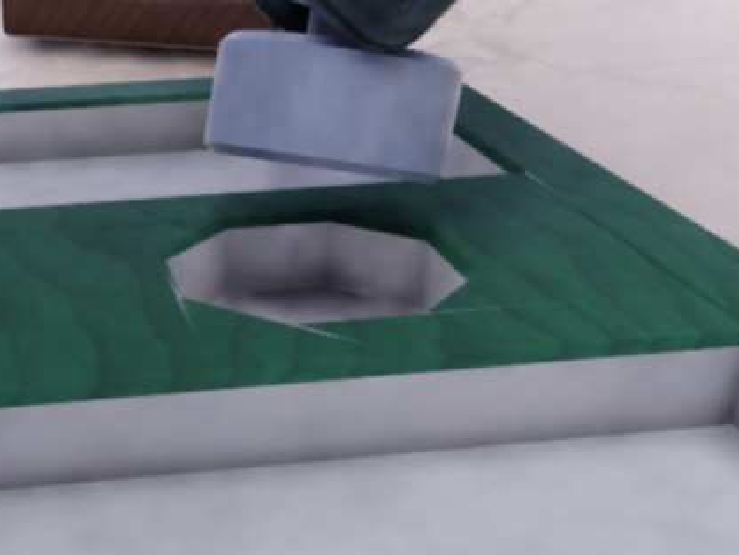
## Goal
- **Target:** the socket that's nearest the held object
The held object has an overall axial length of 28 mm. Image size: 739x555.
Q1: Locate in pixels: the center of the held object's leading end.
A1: (320, 168)
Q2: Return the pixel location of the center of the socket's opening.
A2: (312, 261)
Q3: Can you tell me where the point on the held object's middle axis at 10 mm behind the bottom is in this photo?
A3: (337, 74)
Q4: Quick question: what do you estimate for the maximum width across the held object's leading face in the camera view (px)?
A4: 241 px
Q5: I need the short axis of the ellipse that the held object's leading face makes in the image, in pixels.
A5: 3 px
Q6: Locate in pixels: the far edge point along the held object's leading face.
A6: (316, 167)
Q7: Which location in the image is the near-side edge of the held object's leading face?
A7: (325, 169)
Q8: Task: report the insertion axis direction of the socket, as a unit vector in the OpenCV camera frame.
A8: [0.03, 0.88, 0.47]
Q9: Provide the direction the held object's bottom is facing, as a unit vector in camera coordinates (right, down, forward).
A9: [-0.14, 0.96, 0.22]
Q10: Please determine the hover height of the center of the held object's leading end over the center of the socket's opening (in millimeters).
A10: 7 mm
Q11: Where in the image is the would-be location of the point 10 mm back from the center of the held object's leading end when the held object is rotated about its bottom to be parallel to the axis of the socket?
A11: (325, 75)
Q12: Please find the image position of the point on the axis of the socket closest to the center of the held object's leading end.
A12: (315, 199)
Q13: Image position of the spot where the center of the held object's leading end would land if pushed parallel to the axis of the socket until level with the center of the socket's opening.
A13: (317, 226)
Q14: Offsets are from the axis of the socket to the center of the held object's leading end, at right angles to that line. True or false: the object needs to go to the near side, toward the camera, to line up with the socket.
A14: True
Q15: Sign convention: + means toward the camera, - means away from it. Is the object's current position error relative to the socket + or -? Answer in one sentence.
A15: The error is -.
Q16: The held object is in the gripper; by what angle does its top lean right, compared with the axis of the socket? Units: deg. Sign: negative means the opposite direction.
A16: +7
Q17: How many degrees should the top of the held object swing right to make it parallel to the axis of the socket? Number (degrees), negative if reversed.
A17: -7
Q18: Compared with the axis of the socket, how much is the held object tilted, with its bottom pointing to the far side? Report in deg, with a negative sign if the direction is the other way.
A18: -17
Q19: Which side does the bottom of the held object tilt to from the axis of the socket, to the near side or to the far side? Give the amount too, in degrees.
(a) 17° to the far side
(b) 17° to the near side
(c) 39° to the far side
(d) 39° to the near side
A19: b
